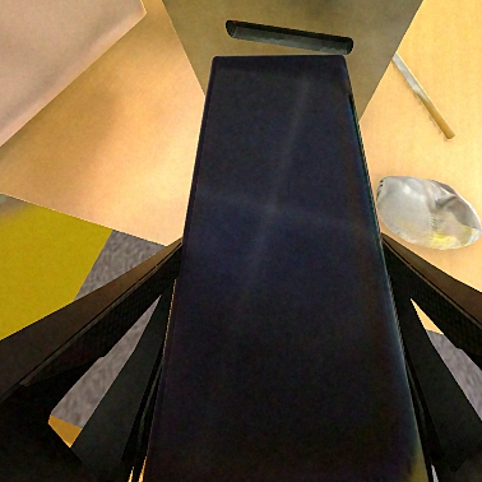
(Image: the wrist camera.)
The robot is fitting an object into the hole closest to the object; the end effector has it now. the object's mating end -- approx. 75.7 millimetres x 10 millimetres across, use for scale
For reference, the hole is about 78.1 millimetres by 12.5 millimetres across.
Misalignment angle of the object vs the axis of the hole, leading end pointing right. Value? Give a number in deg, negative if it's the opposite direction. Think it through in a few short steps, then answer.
Leading end at [279, 59]
50 mm back along its center line: [280, 132]
If it were straight, that would be at [259, 132]
The difference has a component of 20.8 px right
At about 2.09 px/mm, that's 20.8 / 2.09 = 10.0 mm
Its back end leans asin(10.0 / 50) = 12° that way, so its leading end points left
Final answer: -12
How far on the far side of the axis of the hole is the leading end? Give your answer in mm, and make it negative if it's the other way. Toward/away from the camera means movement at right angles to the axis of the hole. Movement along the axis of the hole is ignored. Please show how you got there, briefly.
Leading end at [279, 59], hole at [288, 38]
Gap along the axis ≈ 17.9 mm
Pushed straight in, it lands at [285, 38]
Its miss has a component of 1.4 px farther from the camera
Scale that way ≈ 1.42 px/mm
Offset = 1.4 / 1.42 = 1.0 mm
Final answer: +1.0
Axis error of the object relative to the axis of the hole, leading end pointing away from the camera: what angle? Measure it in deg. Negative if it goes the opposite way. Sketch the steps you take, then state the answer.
Leading end at [279, 59]
50 mm back along its center line: [280, 132]
If it were straight, that would be at [259, 132]
The difference has a component of 3.7 px closer to the camera
At about 1.04 px/mm, that's 3.7 / 1.04 = 3.6 mm
Its back end leans asin(3.6 / 50) = 4° that way, so its leading end points farther from the camera
Final answer: +4
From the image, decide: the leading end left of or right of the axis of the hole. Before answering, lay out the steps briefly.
Leading end at [279, 59], hole at [288, 38]
Gap along the axis ≈ 17.9 mm
Pushed straight in, it lands at [285, 38]
Its miss has a component of 3.5 px left
Scale that way ≈ 1.67 px/mm
Offset = 3.5 / 1.67 = 2.1 mm
Final answer: Left
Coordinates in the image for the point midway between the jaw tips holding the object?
[283, 247]
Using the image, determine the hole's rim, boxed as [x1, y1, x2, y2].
[226, 20, 353, 54]
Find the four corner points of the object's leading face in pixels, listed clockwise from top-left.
[212, 53], [344, 52], [341, 63], [216, 65]
